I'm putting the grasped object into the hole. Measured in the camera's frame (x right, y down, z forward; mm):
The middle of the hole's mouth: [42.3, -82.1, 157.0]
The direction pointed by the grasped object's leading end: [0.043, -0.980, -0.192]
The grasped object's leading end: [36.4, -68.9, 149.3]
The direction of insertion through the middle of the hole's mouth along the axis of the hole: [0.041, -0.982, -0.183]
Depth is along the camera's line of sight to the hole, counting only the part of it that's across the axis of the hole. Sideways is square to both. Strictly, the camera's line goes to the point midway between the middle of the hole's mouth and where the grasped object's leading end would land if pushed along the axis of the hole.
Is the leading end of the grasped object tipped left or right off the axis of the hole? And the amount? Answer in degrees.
0°
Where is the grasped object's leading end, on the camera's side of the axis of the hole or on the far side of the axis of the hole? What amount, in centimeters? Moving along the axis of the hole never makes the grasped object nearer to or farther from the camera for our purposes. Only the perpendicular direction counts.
Camera's side, 1.09 cm
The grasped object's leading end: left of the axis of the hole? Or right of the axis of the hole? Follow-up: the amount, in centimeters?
Left, 0.31 cm
